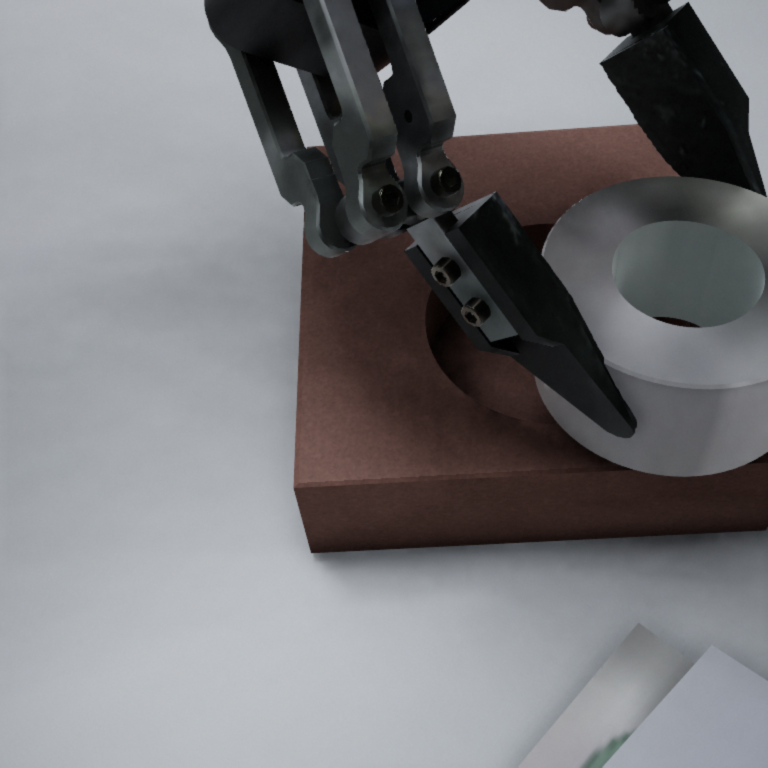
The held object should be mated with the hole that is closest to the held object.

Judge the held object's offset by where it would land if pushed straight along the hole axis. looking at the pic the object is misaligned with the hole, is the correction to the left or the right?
to the left
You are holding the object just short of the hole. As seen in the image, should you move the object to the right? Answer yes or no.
No
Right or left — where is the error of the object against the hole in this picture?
Right
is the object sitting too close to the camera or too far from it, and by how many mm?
too close to the camera, 11.7 mm
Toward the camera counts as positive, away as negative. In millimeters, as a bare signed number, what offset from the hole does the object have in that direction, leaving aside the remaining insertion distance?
11.7
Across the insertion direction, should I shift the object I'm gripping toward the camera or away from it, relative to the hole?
I should shift it away from the camera.
